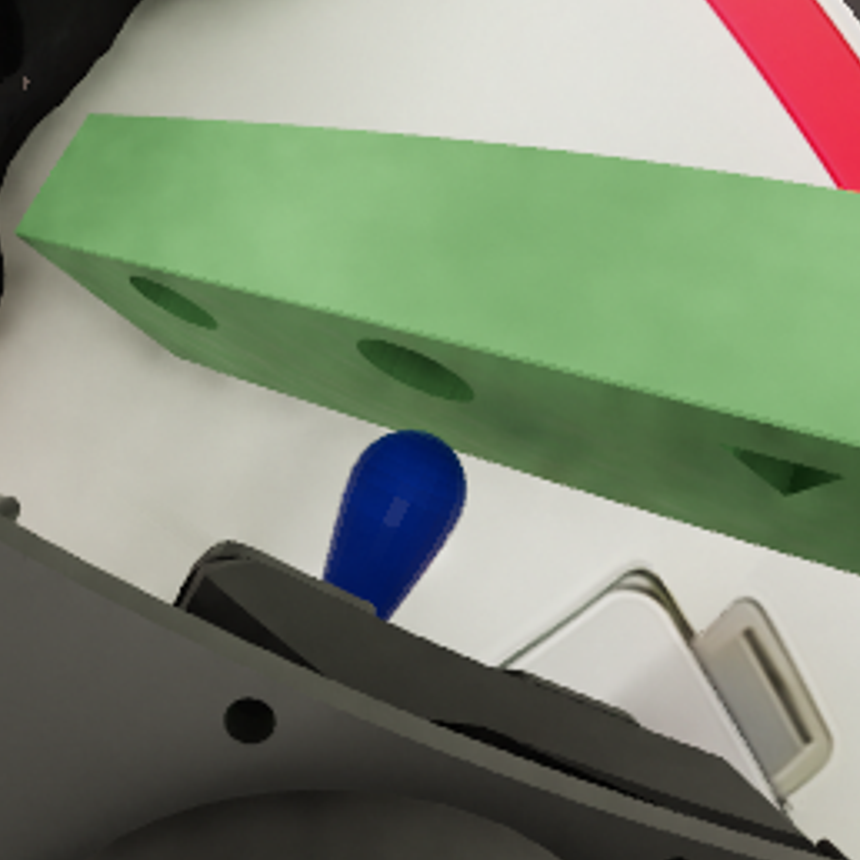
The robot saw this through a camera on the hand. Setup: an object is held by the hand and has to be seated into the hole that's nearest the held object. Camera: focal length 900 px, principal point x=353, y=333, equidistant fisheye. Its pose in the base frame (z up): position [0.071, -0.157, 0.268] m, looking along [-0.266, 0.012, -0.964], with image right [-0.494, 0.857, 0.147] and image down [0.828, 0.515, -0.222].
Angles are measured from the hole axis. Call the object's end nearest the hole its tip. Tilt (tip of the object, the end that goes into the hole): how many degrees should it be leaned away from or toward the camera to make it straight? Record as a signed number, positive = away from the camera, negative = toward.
15°
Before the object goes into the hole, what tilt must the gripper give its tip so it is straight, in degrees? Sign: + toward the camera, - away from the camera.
-15°
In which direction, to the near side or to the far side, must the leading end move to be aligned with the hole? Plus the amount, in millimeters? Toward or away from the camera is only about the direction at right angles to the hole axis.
Can't tell exactly from this view: probably between 6 mm to the near side and 5 mm to the far side. A closer look or another angle would help.
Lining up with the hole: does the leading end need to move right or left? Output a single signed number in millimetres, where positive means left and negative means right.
8
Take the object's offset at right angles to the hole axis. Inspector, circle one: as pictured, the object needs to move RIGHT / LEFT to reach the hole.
Left
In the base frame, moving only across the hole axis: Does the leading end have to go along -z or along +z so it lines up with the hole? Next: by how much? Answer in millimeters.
-z, 1 mm
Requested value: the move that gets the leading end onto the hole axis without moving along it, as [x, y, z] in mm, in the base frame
[0.6, -7.7, -0.8]
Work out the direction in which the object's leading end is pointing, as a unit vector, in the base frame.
[-0.96, -0.11, 0.25]
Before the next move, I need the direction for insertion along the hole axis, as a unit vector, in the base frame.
[-1.00, -0.07, 0.00]
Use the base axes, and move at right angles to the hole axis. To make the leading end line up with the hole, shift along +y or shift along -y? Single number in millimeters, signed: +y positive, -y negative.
-8
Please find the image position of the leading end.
x=433, y=435
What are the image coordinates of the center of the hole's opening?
x=415, y=371
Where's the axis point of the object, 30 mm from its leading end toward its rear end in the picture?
x=362, y=584
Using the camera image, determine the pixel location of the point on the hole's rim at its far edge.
x=409, y=386
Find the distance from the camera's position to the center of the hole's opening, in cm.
16.2 cm
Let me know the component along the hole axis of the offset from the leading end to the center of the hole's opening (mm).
9 mm
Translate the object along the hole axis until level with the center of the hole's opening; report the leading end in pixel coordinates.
x=454, y=389
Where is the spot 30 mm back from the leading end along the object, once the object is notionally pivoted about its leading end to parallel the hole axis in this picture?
x=360, y=588
